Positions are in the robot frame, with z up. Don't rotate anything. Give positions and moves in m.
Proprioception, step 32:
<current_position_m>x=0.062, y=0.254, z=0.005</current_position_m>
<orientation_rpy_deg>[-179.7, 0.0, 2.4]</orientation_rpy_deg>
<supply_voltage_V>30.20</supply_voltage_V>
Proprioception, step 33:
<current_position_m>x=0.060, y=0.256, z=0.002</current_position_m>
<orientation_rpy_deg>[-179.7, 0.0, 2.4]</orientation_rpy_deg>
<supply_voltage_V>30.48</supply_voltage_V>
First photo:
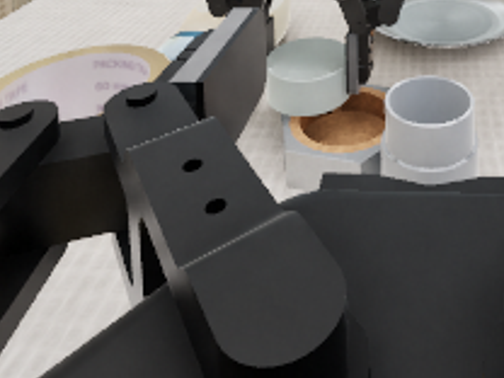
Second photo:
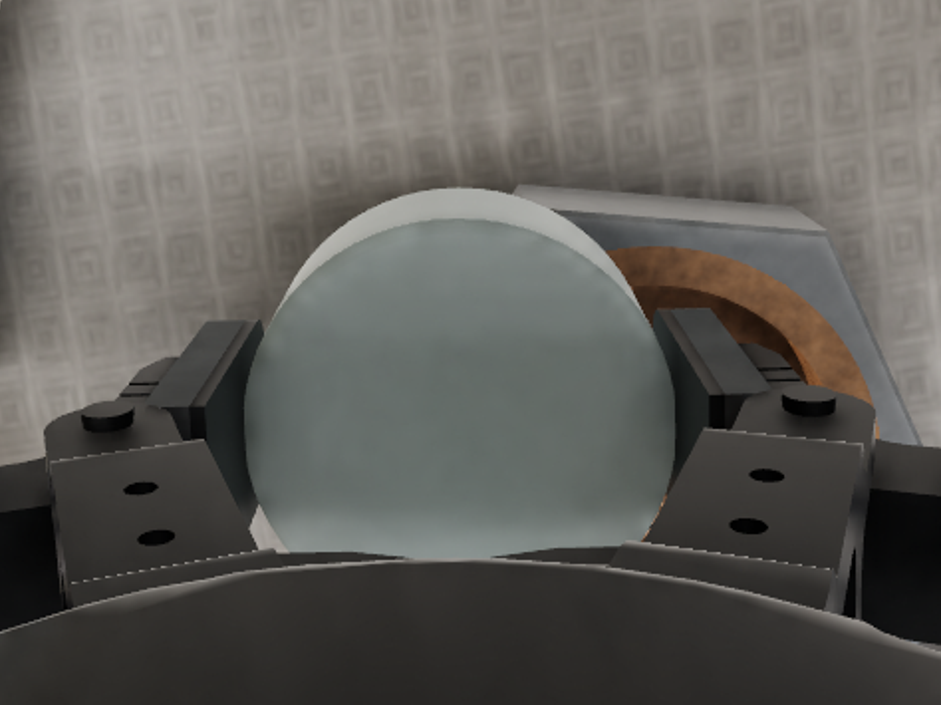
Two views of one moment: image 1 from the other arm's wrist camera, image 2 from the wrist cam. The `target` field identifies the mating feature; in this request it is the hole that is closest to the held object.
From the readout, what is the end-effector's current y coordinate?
0.256
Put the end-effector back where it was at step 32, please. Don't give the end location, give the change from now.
x=0.002, y=-0.002, z=0.003
